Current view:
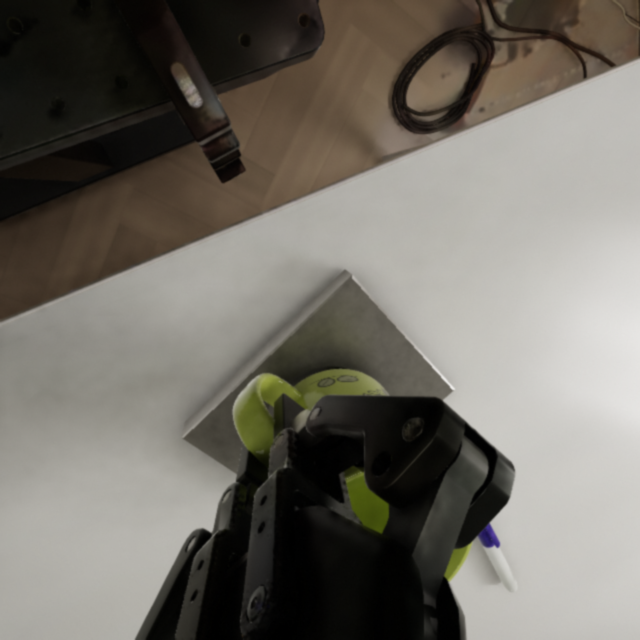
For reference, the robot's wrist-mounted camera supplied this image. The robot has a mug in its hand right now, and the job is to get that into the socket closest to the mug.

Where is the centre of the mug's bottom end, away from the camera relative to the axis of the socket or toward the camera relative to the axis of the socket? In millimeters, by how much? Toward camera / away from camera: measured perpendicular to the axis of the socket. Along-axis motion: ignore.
Toward, 8.7 mm
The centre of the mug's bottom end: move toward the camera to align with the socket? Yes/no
No
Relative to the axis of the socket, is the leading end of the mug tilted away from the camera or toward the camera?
Away
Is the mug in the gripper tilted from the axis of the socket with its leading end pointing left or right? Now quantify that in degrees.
Right, 0.1°
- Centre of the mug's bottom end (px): (334, 425)
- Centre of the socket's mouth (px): (324, 418)
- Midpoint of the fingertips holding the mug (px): (280, 423)
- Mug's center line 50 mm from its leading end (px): (354, 476)
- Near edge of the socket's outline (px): (305, 371)
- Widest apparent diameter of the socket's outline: 116 px
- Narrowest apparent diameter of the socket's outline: 96 px
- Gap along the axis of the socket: 22.5 mm
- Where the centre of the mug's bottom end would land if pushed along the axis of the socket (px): (327, 407)
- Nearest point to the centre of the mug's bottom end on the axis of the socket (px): (331, 438)
